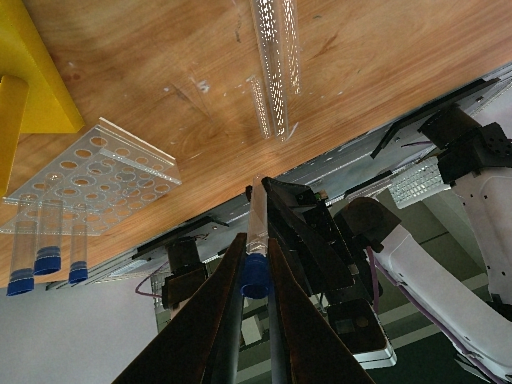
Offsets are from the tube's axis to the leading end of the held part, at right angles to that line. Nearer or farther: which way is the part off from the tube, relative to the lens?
Farther
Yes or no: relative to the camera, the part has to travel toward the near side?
Yes
